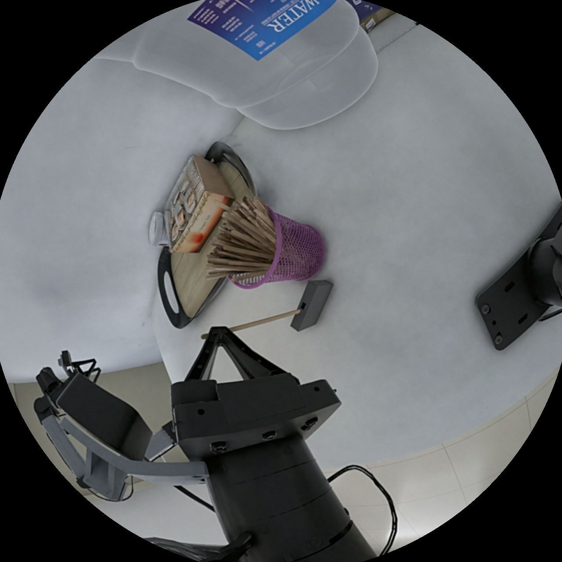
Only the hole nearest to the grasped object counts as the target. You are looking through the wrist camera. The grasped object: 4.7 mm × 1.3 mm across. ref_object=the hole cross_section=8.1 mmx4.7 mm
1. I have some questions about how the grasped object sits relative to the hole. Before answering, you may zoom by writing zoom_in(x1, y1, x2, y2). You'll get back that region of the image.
zoom_in(240, 250, 340, 350)
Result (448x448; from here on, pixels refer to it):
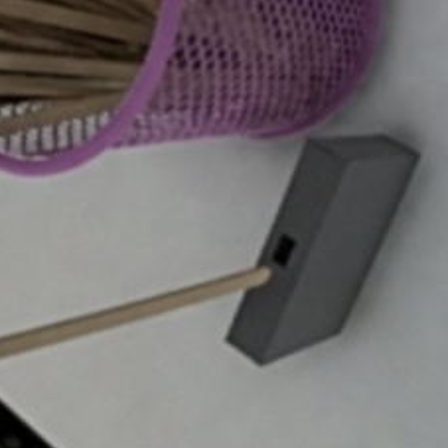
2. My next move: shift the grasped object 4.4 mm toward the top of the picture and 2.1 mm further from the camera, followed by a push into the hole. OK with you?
No. Tilt the grasped object's rear end 12 degrees nearer to the camera, pivoting on its leading end. Then make that move, and guide it straight in.
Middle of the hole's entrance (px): (283, 250)
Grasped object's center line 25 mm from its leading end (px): (188, 296)
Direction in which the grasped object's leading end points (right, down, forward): [0.76, -0.11, 0.64]
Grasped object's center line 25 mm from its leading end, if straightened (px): (204, 290)
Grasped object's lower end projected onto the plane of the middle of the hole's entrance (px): (294, 265)
